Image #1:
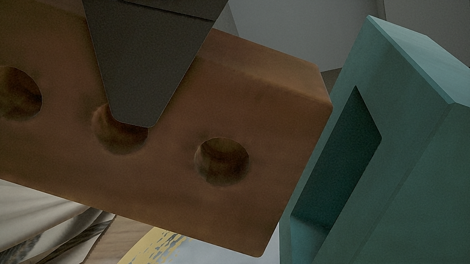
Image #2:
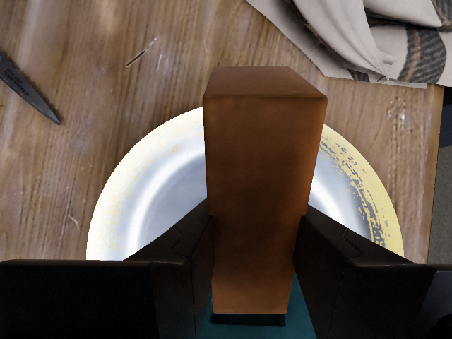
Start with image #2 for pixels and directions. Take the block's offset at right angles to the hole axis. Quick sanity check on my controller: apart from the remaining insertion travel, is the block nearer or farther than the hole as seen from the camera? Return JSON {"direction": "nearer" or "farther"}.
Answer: {"direction": "nearer"}
